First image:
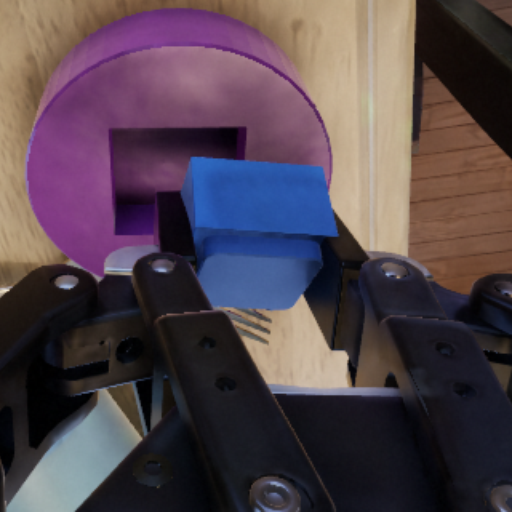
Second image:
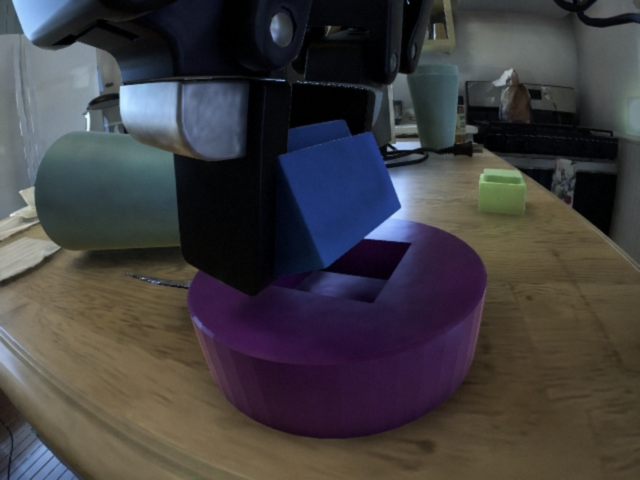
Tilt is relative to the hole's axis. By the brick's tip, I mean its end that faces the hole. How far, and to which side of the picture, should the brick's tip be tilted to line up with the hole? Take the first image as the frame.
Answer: 3° to the left
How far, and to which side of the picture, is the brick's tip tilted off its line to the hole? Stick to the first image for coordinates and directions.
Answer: 3° to the right
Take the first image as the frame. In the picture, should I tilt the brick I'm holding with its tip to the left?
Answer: Yes
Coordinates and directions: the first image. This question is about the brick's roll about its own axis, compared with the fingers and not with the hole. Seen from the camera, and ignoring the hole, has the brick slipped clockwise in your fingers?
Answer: Yes
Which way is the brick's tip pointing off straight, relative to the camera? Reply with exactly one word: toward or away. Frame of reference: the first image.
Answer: toward
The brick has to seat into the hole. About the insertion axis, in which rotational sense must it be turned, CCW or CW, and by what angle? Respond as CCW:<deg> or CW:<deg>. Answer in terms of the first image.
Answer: CCW:8
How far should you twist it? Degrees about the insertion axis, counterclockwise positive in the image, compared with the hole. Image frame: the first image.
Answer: +8
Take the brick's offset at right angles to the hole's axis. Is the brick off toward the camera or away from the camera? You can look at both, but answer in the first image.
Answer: toward the camera
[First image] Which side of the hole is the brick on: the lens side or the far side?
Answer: the lens side
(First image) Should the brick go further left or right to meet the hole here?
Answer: left
